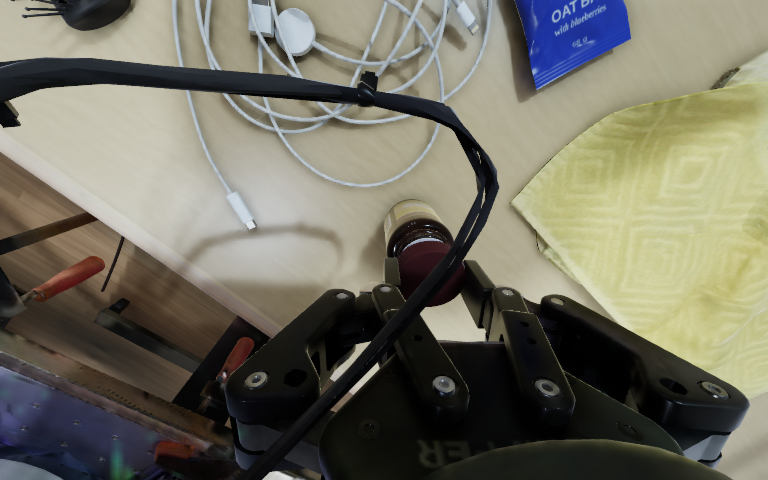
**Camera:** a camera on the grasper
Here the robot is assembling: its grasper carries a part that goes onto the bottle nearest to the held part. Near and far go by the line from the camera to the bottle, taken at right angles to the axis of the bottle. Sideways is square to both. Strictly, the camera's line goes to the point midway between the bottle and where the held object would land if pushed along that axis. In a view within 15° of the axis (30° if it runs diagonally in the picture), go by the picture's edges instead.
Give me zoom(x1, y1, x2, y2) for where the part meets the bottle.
zoom(370, 210, 480, 320)
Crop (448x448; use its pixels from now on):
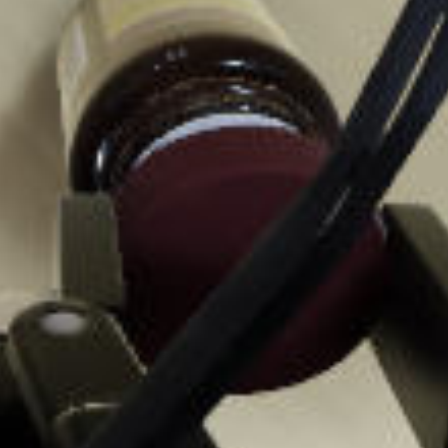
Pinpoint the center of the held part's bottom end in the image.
(236, 243)
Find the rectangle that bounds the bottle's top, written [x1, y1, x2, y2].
[112, 115, 347, 328]
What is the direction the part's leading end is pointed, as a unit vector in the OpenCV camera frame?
[0.00, -0.53, 0.85]
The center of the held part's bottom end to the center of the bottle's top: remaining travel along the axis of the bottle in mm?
5.5 mm
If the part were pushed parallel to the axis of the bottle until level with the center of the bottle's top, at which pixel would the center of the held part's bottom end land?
(230, 227)
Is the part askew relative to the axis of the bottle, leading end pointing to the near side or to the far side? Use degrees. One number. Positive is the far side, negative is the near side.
-10
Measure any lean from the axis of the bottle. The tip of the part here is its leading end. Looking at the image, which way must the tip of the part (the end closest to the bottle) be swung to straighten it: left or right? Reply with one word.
left
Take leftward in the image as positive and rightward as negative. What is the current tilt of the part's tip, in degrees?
-6°
